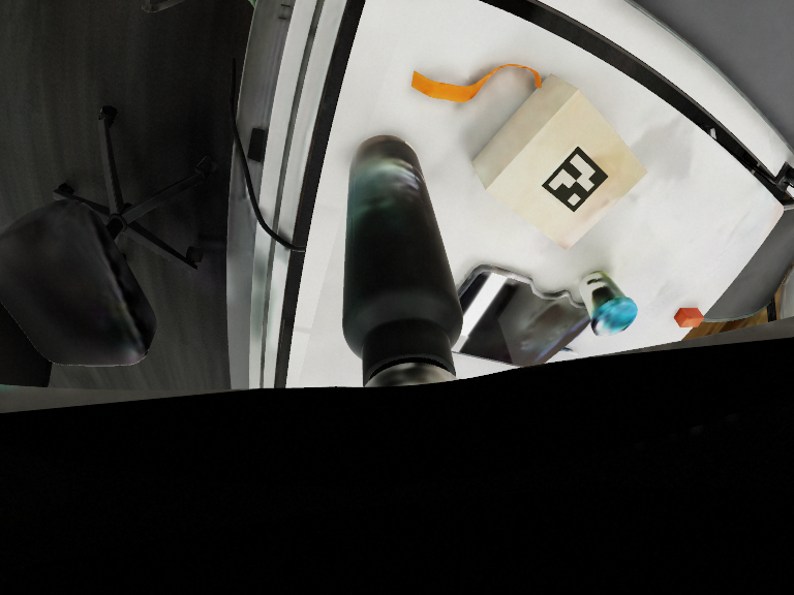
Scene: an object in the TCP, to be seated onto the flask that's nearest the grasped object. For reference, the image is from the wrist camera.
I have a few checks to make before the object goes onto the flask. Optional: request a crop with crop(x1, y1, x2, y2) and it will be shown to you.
crop(320, 330, 490, 500)
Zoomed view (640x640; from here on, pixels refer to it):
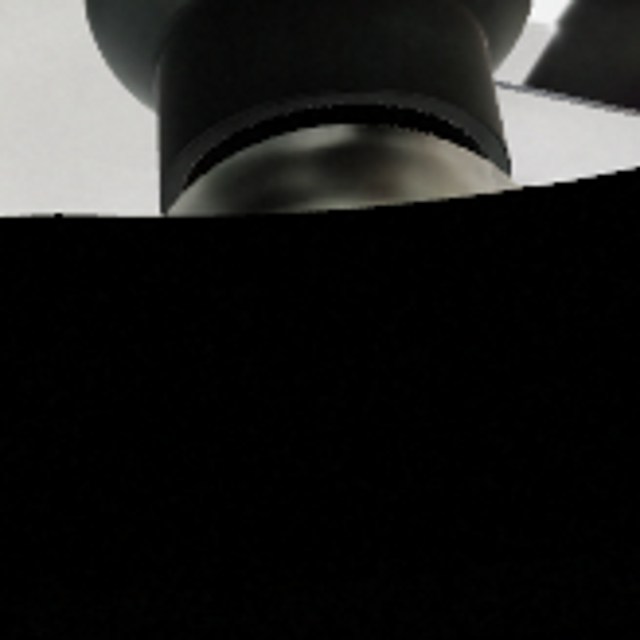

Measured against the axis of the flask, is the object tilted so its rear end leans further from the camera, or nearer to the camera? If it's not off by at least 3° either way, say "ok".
nearer

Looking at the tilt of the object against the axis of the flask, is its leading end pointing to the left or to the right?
right
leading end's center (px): [353, 315]
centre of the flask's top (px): [336, 198]
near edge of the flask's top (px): [324, 92]
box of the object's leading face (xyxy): [137, 122, 570, 481]
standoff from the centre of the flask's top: 18.5 mm
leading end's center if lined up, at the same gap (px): [350, 315]
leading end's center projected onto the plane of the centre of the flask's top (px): [340, 199]
